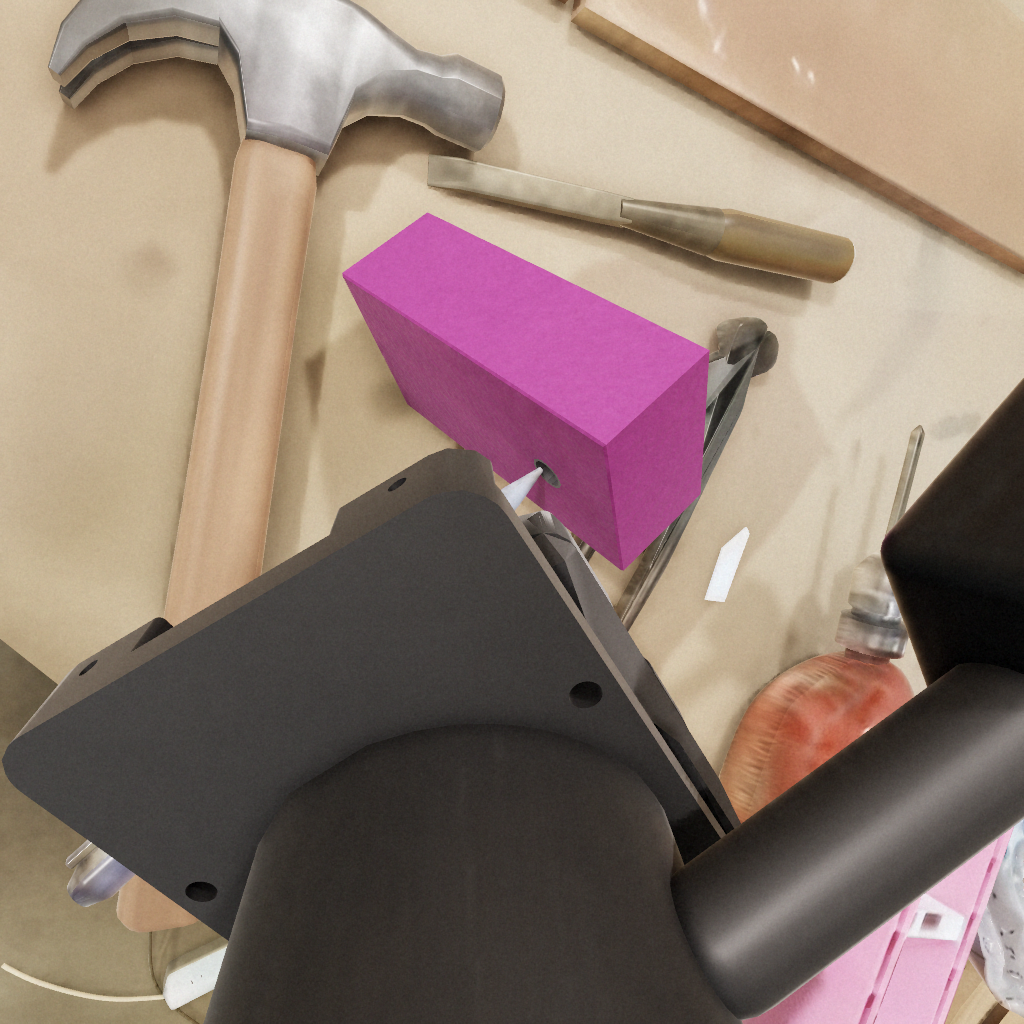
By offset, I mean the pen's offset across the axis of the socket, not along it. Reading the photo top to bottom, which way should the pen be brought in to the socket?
Toward the bottom
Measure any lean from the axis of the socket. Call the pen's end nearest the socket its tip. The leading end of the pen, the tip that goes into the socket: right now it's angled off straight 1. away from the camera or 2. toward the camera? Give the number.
1
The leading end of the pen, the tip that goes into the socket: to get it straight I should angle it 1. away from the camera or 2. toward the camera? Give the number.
2
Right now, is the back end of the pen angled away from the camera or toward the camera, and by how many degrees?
Toward the camera, 7 degrees
